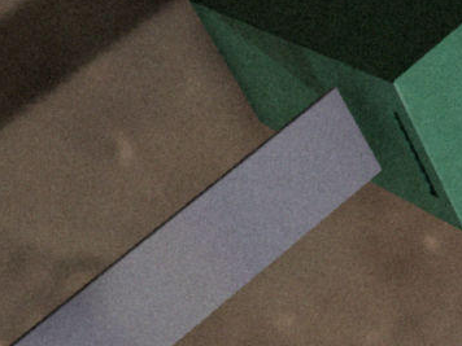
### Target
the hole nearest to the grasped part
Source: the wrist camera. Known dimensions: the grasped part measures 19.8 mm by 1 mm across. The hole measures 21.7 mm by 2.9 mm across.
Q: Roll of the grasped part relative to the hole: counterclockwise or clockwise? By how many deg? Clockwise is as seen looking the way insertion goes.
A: 5° counterclockwise
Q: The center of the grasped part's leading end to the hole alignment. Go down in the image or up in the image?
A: down
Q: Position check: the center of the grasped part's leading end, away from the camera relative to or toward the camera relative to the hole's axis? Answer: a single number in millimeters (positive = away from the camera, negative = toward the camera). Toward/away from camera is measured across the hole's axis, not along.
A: +1.2
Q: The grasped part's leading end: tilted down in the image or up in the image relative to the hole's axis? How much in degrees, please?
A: 1° down
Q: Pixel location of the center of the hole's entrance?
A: (413, 154)
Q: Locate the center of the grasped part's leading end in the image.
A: (358, 128)
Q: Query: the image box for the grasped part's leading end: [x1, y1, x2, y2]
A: [333, 86, 381, 169]
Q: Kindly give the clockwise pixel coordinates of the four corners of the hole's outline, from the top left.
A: (387, 107), (396, 112), (439, 198), (429, 193)
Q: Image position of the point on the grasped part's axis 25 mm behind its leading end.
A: (254, 213)
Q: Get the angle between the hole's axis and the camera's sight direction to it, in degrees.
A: 70
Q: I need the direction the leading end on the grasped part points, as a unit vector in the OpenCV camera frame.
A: [0.75, -0.61, 0.25]
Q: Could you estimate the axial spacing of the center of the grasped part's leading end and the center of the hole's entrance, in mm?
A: 4.4
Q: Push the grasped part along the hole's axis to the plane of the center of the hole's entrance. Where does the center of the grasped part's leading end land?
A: (375, 113)
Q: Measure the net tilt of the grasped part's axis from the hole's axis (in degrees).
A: 1
